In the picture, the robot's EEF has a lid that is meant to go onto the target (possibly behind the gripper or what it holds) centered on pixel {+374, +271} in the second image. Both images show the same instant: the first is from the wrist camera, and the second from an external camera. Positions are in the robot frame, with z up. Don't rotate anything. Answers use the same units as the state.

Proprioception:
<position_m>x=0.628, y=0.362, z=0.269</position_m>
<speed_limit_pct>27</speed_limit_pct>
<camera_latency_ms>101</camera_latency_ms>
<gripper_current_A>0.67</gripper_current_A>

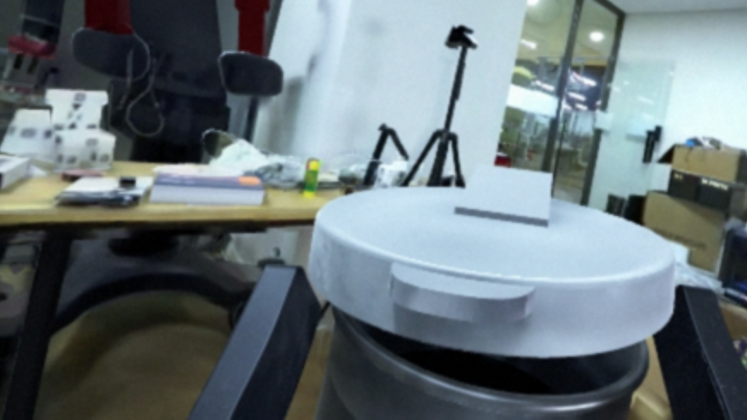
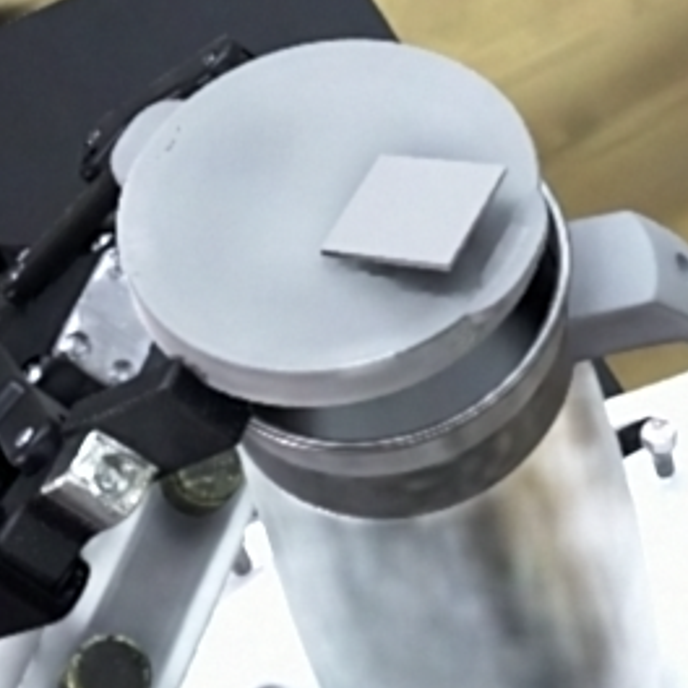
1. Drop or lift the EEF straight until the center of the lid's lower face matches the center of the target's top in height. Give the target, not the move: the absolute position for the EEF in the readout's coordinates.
x=0.628, y=0.362, z=0.259
